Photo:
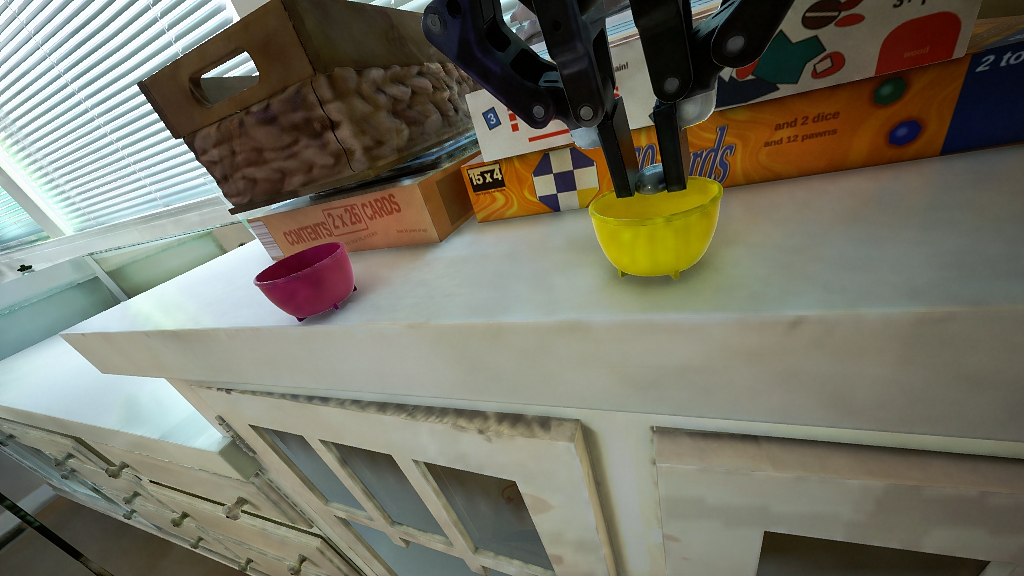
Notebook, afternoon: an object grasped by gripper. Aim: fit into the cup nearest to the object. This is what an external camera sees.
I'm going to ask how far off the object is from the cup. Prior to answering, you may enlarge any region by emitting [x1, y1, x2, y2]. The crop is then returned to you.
[560, 100, 780, 320]
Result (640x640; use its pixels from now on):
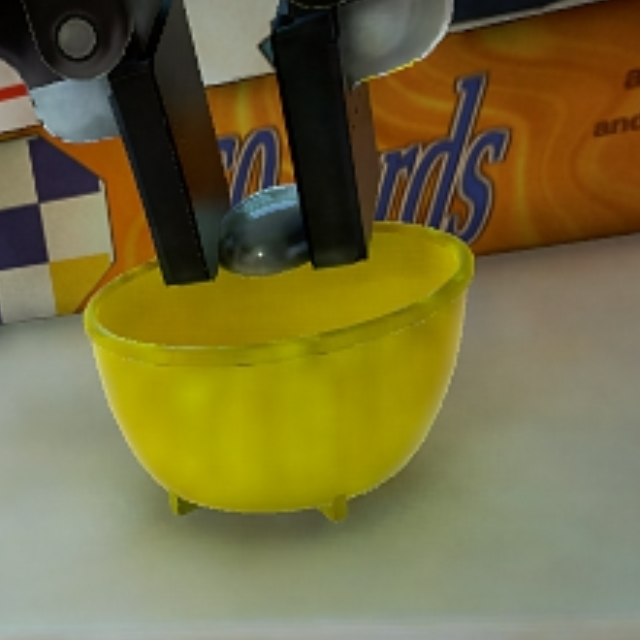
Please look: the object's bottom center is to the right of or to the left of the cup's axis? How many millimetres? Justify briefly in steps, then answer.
Bottom at [278, 248], cup at [264, 280]
Gap along the axis ≈ 5.0 mm
Pushed straight in, it lands at [280, 279]
Its miss has a component of 15.8 px to the right
Scale that way ≈ 6.72 px/mm
Offset = 15.8 / 6.72 = 2.4 mm
Answer: Right, 2.4 mm
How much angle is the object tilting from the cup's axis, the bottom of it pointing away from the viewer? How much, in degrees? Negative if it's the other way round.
17
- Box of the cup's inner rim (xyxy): [96, 223, 455, 347]
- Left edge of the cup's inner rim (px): [96, 305]
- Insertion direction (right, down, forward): [0.26, 0.84, 0.48]
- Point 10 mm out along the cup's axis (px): [260, 219]
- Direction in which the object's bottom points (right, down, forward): [0.45, 0.63, 0.64]
